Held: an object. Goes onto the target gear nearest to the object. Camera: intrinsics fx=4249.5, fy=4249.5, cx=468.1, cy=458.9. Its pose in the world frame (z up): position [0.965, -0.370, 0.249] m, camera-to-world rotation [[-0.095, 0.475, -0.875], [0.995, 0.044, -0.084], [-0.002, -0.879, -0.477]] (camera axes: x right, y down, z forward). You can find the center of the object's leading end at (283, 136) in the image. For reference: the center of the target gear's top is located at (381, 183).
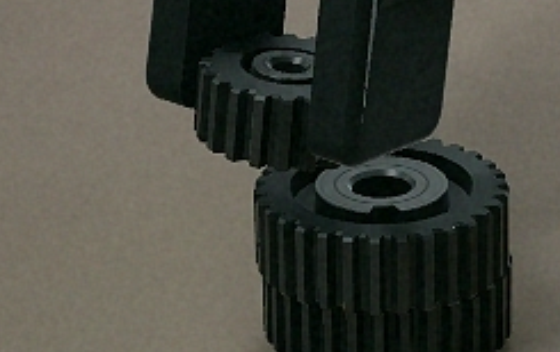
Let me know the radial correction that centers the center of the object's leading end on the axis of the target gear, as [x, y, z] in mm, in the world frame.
[-9.2, 11.2, 0.0]
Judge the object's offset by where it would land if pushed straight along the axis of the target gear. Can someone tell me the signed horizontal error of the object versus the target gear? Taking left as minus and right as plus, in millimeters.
-12.3 mm
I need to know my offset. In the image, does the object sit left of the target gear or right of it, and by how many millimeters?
Left of it, 12.3 mm
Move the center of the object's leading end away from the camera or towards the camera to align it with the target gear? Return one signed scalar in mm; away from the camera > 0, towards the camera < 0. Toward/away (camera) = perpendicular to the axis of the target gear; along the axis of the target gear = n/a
7.6
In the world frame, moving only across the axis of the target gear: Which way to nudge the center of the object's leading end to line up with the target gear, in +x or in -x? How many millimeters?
-x, 9.2 mm
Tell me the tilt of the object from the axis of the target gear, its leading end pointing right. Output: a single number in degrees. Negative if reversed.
-6
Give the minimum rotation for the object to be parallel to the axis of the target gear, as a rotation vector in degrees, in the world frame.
[6, 2, 0]
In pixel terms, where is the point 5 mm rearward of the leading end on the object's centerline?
(286, 99)
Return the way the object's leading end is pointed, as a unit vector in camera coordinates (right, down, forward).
[-0.10, 0.88, 0.46]
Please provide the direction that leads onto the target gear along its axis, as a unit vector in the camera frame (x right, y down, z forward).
[0.00, 0.88, 0.48]
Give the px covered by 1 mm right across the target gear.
7.9
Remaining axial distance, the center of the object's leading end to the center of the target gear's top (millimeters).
10.1 mm
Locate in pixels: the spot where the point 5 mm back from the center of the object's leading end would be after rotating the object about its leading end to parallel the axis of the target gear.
(282, 99)
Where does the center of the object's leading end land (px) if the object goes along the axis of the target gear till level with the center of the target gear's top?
(284, 210)
